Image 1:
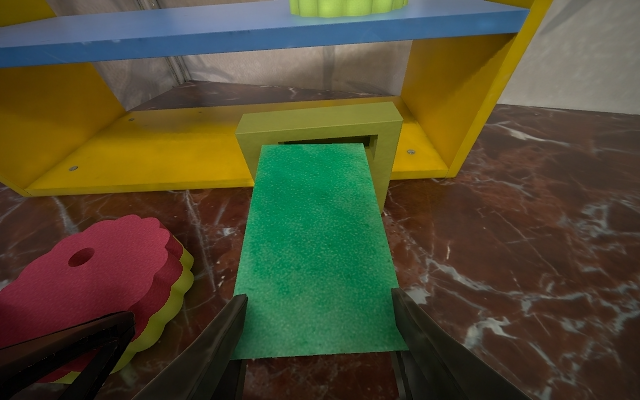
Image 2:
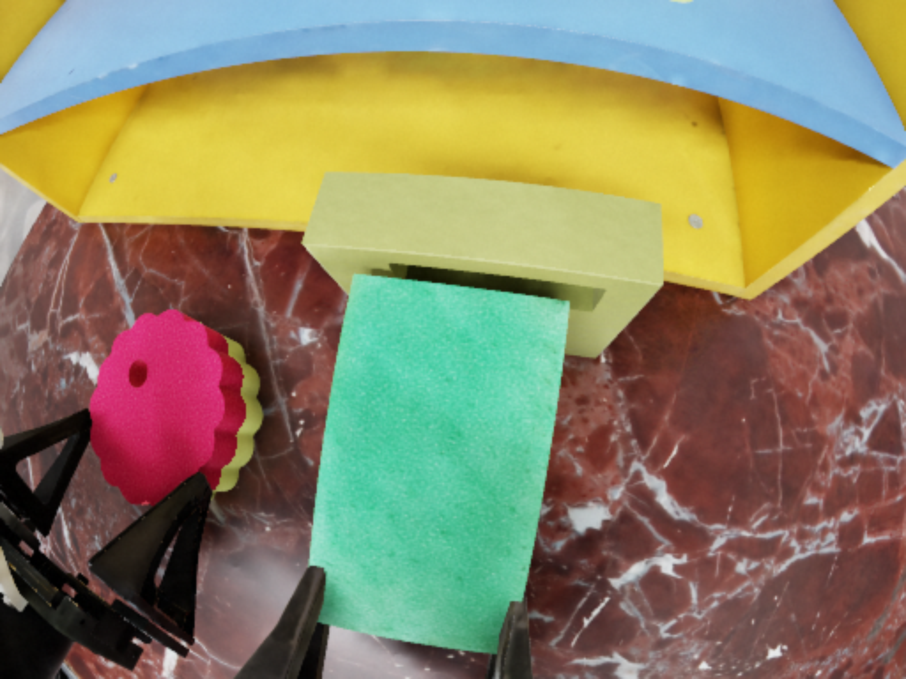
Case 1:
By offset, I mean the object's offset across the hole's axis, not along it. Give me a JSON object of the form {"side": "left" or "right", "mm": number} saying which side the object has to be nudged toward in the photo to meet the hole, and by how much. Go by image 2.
{"side": "right", "mm": 11.1}

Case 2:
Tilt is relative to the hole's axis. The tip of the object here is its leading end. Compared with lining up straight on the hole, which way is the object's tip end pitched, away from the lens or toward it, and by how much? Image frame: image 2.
Toward the lens, 6°
